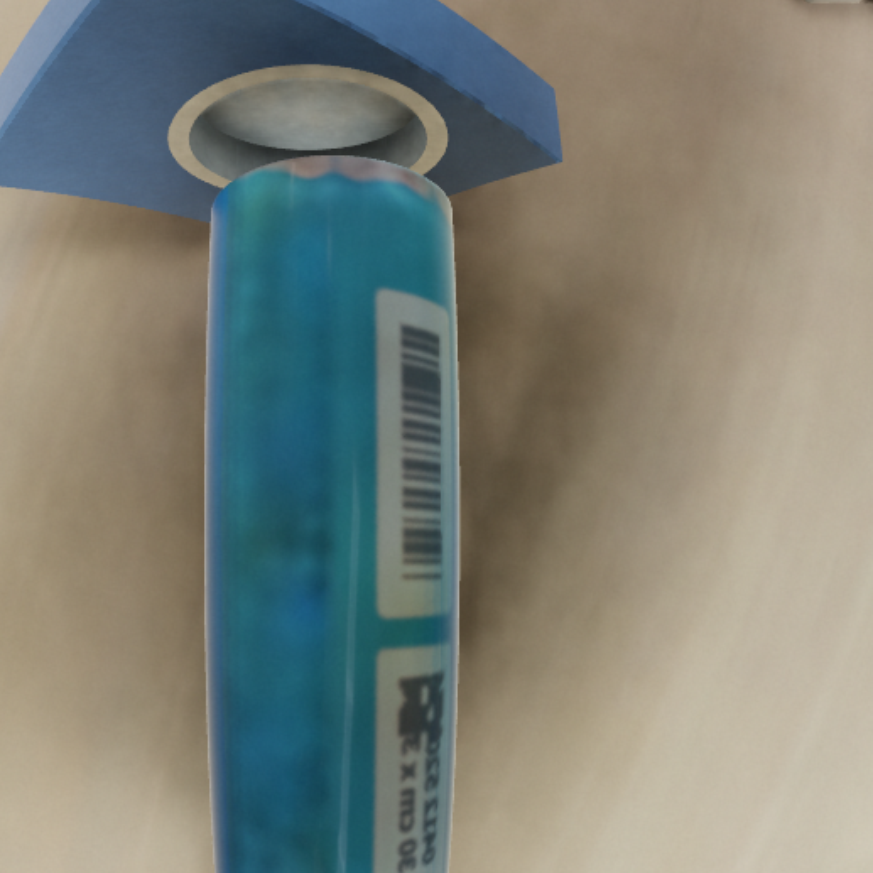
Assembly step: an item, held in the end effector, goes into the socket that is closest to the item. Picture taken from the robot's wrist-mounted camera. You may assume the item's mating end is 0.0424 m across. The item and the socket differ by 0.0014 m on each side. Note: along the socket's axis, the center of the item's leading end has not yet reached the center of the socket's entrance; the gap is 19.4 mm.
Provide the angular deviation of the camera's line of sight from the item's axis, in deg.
62.4
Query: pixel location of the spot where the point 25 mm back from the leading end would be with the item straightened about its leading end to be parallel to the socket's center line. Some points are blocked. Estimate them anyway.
(331, 329)
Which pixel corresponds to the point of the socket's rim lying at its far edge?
(309, 192)
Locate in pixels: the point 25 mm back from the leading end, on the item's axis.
(331, 329)
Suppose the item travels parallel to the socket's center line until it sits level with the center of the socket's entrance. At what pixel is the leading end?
(331, 127)
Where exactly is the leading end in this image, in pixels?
(331, 208)
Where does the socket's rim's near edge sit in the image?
(306, 77)
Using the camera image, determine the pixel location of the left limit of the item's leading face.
(212, 212)
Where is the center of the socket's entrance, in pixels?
(307, 142)
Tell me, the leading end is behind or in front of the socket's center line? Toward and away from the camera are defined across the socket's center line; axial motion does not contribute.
in front
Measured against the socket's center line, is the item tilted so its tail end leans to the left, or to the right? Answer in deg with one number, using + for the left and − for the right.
-0.2
